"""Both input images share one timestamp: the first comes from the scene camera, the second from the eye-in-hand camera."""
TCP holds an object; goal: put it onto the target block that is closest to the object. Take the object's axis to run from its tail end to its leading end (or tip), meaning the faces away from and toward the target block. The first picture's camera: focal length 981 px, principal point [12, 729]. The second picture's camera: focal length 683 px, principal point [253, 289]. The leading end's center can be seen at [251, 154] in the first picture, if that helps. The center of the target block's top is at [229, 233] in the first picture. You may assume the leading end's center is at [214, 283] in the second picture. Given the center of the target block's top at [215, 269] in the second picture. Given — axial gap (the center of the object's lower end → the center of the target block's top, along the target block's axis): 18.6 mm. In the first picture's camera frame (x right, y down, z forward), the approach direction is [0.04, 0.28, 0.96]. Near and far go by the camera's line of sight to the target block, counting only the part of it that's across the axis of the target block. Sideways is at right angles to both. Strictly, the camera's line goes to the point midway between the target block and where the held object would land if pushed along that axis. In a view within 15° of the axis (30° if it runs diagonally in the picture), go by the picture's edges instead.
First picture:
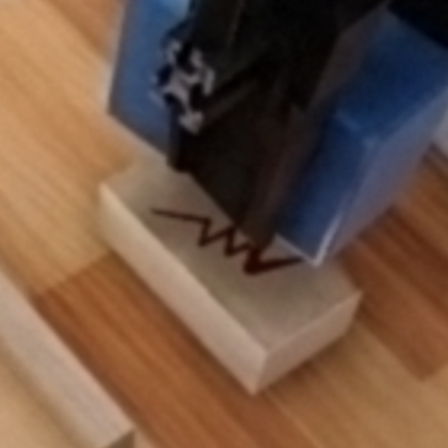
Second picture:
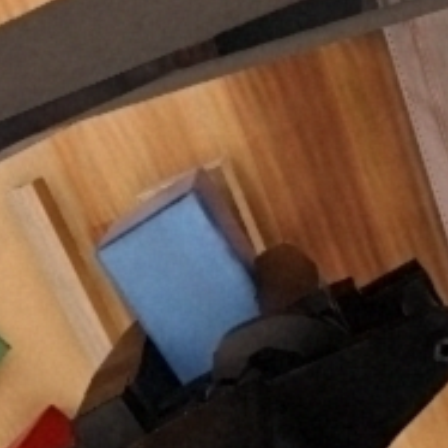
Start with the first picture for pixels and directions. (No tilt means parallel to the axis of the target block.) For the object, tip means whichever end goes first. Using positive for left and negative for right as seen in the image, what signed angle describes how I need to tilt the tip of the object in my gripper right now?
-2.6°
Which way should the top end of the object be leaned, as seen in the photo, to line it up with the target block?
Left
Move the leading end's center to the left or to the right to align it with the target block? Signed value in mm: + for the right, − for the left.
-1
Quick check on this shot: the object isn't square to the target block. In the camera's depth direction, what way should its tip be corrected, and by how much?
Away from the camera, 4.7°
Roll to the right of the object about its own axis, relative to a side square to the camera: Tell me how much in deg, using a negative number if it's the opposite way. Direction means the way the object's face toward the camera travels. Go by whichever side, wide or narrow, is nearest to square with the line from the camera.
-28.7
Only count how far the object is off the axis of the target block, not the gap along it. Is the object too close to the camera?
No.
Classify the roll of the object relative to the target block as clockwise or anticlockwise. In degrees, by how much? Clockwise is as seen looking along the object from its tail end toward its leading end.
Anticlockwise, 8.7°
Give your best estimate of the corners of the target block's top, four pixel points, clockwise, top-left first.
[98, 182], [194, 121], [366, 288], [267, 355]
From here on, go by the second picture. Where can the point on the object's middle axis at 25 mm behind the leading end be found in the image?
[207, 312]
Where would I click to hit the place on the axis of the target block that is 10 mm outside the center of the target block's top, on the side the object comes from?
[211, 280]
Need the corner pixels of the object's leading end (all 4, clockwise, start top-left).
[111, 220], [202, 164], [312, 342], [225, 390]
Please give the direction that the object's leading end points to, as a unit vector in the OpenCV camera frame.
[0.01, -0.30, 0.95]
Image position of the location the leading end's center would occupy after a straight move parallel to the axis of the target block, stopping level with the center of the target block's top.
[223, 262]
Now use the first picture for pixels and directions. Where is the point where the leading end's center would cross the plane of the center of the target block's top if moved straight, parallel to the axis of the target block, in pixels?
[235, 222]
